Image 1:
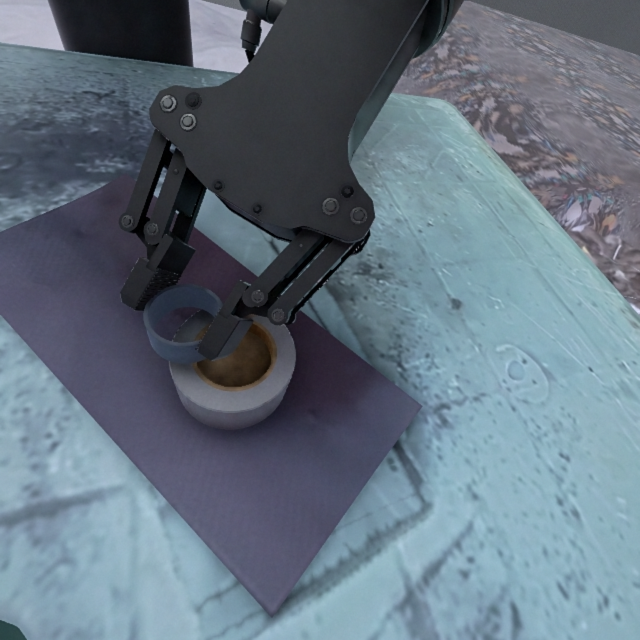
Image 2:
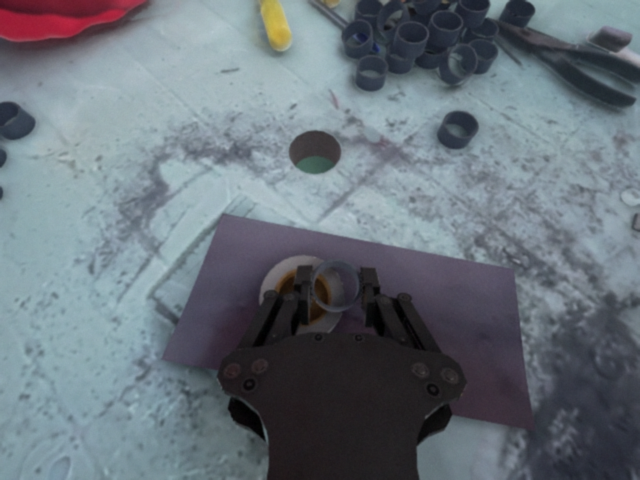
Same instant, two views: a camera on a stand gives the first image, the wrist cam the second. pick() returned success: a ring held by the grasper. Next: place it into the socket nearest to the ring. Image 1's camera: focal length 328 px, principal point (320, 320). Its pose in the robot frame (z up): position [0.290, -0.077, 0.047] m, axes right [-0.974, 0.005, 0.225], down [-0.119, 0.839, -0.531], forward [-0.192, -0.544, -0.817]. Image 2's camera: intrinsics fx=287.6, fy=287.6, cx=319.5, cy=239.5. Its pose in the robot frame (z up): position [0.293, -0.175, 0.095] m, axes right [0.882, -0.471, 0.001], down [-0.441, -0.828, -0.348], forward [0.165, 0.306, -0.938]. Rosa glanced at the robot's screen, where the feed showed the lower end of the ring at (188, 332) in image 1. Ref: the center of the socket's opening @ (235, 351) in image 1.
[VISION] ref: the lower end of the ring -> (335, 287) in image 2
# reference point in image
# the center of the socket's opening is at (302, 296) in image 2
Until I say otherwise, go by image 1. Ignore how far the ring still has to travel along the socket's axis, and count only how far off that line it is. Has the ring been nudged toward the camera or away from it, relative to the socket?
Away from it
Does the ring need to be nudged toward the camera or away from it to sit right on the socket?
Toward it
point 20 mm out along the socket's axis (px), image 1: (236, 328)
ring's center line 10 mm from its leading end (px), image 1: (186, 319)
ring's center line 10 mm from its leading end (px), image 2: (335, 284)
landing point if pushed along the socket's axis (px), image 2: (335, 288)
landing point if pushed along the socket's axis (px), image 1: (188, 335)
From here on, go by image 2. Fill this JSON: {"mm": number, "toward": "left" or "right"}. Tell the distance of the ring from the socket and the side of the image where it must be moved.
{"mm": 20.6, "toward": "left"}
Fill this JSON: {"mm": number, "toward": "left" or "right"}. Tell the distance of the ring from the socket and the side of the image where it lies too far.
{"mm": 20.6, "toward": "right"}
